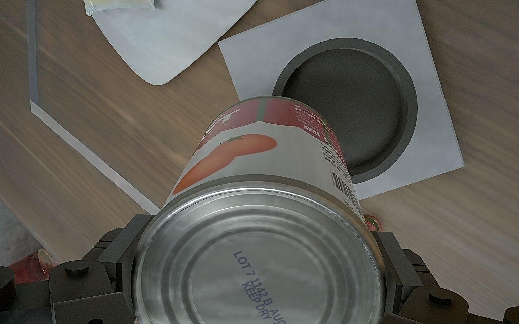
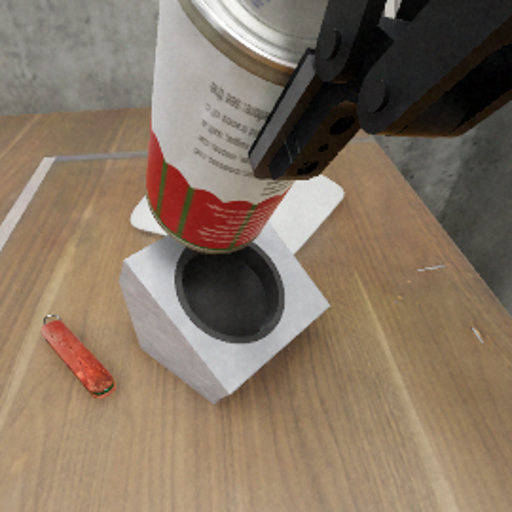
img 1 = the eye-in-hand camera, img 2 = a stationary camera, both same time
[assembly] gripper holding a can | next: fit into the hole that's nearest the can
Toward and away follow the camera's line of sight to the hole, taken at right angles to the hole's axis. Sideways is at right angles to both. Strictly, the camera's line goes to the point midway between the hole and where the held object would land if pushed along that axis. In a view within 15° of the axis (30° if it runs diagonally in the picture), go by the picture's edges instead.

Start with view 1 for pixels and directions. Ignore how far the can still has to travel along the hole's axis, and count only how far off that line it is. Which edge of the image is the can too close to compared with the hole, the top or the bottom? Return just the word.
bottom

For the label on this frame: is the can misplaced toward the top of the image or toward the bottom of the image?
Bottom

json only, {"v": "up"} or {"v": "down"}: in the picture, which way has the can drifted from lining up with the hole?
{"v": "down"}

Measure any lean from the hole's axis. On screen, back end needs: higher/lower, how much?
Higher, 8°

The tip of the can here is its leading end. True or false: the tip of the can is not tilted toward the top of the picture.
False

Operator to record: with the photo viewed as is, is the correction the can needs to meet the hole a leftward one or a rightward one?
Rightward

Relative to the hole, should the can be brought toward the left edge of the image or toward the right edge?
It should be brought toward the right edge.
